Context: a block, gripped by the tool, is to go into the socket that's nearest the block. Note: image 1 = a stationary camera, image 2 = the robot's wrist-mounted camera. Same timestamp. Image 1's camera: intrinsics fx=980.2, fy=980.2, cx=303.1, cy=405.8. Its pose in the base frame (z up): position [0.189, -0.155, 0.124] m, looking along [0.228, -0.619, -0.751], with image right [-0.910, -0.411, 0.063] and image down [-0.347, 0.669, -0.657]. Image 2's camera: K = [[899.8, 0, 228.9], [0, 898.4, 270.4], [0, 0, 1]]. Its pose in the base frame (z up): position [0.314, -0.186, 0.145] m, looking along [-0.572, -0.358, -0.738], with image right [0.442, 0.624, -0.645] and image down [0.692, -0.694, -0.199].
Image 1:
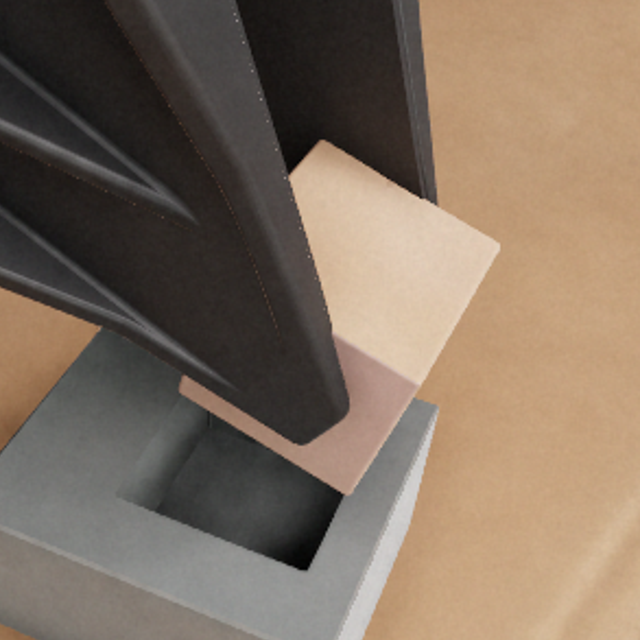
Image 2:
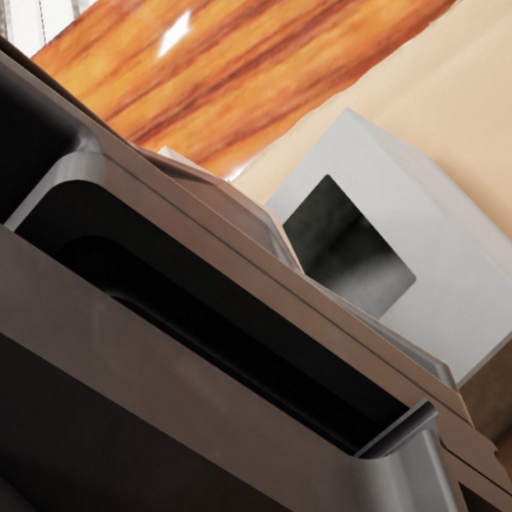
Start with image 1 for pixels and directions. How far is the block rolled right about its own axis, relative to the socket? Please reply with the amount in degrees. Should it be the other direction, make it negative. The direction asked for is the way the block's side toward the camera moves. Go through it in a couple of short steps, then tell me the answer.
Across its leading end, its midline runs from (226, 329) to (389, 428)
Matched to the socket, that would run from (223, 333) to (391, 423)
So it's rolled about 4° left
=> -4
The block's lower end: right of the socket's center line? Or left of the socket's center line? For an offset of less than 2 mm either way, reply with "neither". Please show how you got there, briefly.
Leading end at (307, 378), socket at (252, 456)
Gap along the axis ≈ 6.4 mm
Pushed straight in, it lands at (304, 406)
Its miss has a component of 48.1 px right
Scale that way ≈ 6.58 px/mm
Offset = 48.1 / 6.58 = 7.3 mm
=> Right
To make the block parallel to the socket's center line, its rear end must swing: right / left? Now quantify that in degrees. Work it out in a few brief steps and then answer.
Leading end at (307, 378)
20 mm back along its center line: (346, 295)
If it were straight, that would be at (316, 278)
The difference has a component of 30.5 px right
At about 7.42 px/mm, that's 30.5 / 7.42 = 4.1 mm
Its rear end leans asin(4.1 / 20) = 12° that way, so its leading end points left
=> Left, 12°
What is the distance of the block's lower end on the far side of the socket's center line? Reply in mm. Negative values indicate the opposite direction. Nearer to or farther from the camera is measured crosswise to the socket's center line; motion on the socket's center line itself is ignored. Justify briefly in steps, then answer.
Image 1: leading end at (307, 378), socket at (252, 456)
Image 2: leading end at (246, 310), socket at (316, 281)
Let g be the gap along the axis, d the offset away from image 1's camera, and s the offset to the right in image 1
s ≈ 7.3 mm
In image 1 it looks 12.0 mm out along the axis: 0.62 g + 0.79 d - 0.03 s = 12.0
In image 2 it looks 9.3 mm across the axis (down is positive): 0.99 d - 0.14 s = 9.3
Solving: g = 6.4 mm, d = 10.4 mm
=> 10.4
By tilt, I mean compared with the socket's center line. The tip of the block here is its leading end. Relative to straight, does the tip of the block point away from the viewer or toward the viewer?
away
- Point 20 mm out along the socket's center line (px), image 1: (256, 363)
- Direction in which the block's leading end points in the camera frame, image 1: [-0.26, 0.53, 0.81]
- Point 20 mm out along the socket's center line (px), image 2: (249, 259)
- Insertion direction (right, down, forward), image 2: [0.64, 0.20, 0.74]
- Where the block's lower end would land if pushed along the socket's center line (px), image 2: (267, 316)
